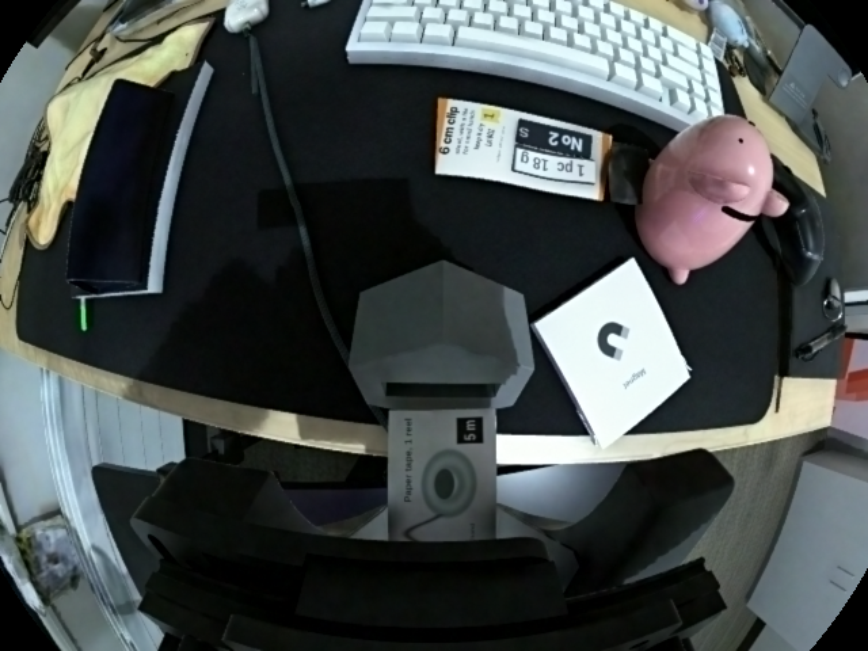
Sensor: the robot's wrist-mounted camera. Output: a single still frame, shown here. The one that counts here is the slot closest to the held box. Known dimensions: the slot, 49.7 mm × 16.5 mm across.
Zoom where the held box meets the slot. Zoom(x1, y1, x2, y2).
zoom(350, 370, 600, 620)
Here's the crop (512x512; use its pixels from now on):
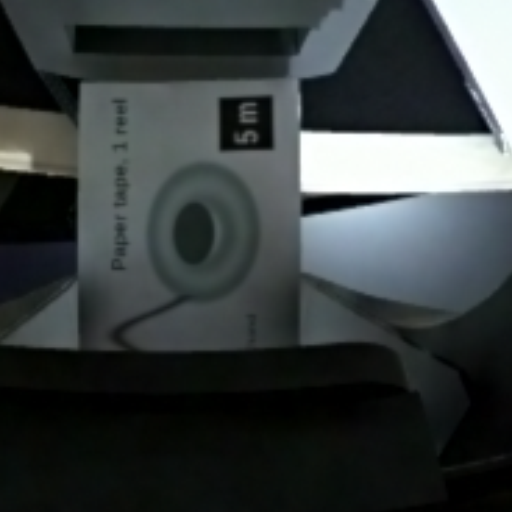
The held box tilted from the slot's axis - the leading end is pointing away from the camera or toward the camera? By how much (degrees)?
Toward, 12.7°
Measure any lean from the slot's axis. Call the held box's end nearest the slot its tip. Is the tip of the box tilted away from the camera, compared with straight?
No
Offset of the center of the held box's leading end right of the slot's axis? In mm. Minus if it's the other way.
+1
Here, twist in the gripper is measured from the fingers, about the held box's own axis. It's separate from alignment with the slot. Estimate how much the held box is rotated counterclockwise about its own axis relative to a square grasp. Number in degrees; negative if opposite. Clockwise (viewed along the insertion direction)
+1.6
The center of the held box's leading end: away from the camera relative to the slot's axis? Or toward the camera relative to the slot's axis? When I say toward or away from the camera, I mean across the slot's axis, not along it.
Away
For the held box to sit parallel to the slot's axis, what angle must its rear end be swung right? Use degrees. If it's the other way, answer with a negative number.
-0.9
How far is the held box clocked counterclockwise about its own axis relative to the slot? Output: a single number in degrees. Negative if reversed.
+1.6
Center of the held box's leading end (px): (188, 83)
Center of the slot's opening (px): (186, 41)
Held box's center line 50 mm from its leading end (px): (190, 297)
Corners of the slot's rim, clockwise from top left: (62, 23), (311, 26), (298, 55), (72, 53)
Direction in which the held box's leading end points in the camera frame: [0.00, -0.94, 0.34]
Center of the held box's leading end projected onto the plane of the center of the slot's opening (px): (188, 71)
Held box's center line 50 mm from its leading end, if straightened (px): (186, 302)
